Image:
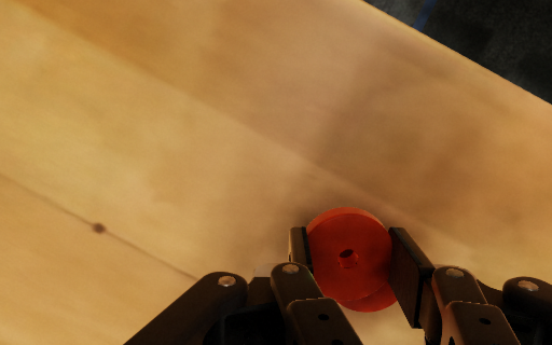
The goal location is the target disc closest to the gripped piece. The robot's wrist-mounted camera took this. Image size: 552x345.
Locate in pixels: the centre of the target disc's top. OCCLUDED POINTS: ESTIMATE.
[366, 274]
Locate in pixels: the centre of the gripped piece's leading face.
[344, 249]
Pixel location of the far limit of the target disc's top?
[373, 313]
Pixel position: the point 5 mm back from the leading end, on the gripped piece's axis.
[346, 254]
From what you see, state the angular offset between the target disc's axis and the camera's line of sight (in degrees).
27 deg
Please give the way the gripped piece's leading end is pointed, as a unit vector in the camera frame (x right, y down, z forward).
[0.00, -0.24, 0.97]
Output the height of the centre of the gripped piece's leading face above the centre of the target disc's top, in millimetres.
5.4 mm
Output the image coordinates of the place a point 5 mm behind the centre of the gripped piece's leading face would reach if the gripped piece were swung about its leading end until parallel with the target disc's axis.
[345, 254]
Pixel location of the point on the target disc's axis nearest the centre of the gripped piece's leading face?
[367, 280]
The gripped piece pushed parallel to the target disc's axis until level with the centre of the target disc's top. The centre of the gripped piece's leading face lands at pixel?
[343, 244]
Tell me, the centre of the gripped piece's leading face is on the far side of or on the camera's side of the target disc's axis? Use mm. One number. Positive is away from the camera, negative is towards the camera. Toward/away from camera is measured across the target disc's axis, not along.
-15.3
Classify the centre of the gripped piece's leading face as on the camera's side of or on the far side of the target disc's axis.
camera's side
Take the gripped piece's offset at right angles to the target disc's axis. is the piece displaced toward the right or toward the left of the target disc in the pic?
toward the left
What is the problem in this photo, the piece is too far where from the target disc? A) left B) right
A
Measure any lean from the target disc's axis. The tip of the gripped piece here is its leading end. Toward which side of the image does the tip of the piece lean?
Left
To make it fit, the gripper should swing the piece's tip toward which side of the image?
Right
